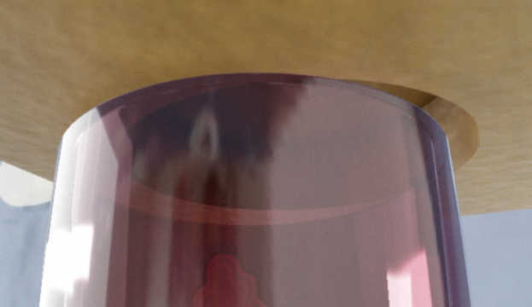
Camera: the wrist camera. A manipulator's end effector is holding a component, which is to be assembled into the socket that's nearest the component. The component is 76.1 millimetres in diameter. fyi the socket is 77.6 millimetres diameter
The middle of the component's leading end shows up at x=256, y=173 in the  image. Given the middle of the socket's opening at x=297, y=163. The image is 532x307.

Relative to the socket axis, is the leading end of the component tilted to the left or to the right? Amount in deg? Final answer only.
0°

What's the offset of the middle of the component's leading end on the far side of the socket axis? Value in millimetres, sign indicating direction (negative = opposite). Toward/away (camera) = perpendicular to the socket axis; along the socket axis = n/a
-9.0

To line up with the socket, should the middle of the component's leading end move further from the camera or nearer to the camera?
Further

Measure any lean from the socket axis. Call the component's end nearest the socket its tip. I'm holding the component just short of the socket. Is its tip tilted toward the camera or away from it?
Away from the camera.

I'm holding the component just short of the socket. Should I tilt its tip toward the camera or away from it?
Toward the camera.

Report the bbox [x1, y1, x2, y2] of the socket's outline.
[117, 79, 480, 210]

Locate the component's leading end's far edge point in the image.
x=263, y=227

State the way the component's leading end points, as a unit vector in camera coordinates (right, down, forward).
[-0.02, -0.91, 0.41]

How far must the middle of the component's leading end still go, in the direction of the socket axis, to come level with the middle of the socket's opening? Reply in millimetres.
5.1 mm

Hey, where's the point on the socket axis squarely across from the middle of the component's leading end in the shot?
x=298, y=185

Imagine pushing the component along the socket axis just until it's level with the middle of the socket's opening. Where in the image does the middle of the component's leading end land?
x=255, y=150
